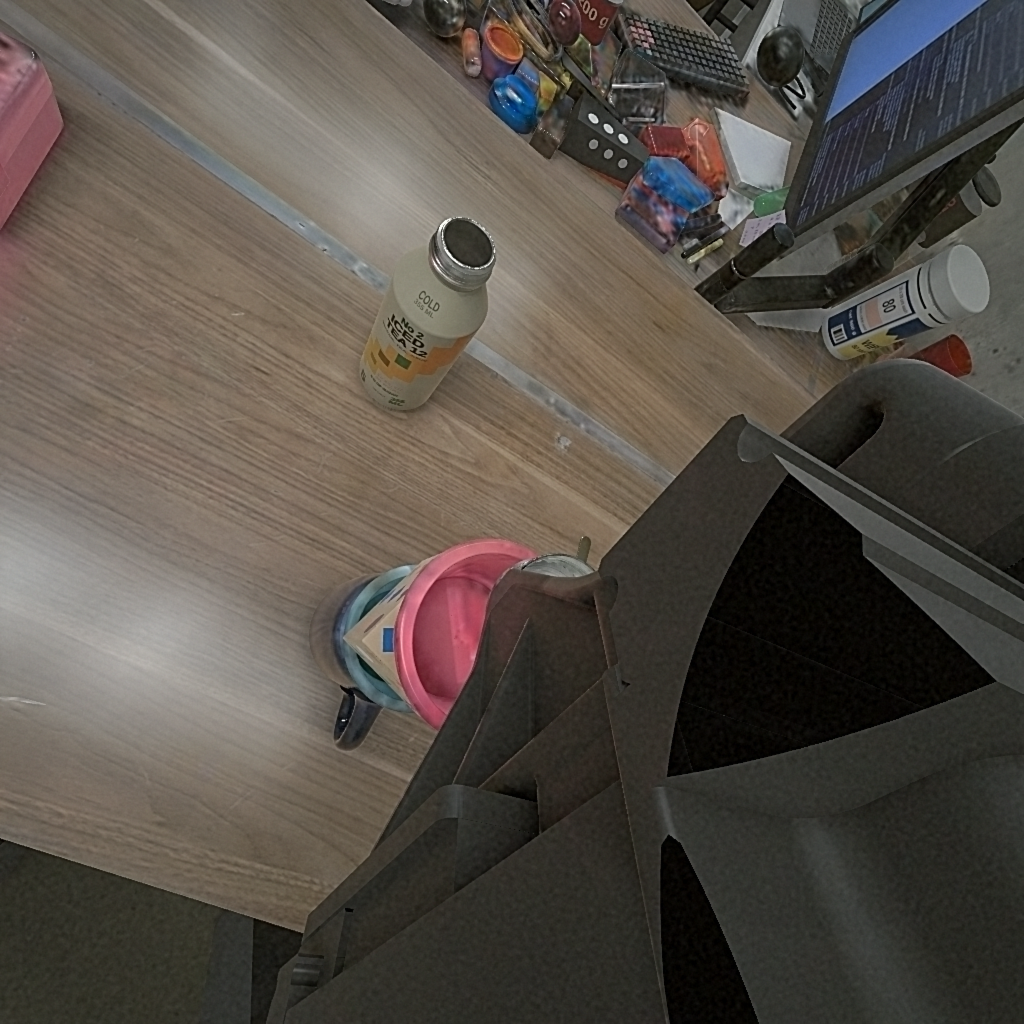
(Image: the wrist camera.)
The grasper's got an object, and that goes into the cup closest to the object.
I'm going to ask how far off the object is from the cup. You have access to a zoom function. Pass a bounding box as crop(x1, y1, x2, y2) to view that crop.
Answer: crop(320, 420, 670, 770)
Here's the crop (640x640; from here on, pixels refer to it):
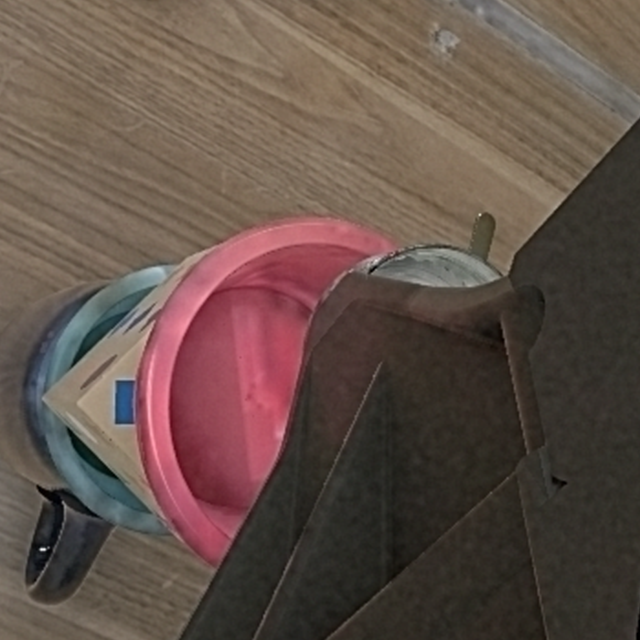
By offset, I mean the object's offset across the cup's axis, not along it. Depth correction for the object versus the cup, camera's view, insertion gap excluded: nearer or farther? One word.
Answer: nearer
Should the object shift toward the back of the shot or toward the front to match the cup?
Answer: Toward the front
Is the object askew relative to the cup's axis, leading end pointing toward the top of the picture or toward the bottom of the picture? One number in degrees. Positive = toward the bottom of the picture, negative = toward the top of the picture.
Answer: -2
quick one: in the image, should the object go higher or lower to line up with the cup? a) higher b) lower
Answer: b
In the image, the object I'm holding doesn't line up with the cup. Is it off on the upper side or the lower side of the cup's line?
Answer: upper
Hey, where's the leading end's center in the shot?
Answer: (398, 361)
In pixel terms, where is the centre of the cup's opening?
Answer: (323, 399)
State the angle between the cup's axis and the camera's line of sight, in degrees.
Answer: 24 degrees
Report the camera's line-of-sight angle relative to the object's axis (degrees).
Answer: 27 degrees
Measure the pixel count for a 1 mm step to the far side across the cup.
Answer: 4.8
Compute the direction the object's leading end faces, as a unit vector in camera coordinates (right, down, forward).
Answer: [-0.41, 0.16, 0.90]
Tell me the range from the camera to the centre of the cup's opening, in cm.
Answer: 18.8 cm
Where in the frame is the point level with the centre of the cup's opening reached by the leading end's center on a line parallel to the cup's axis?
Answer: (338, 363)
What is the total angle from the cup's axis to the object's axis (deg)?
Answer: 2 degrees
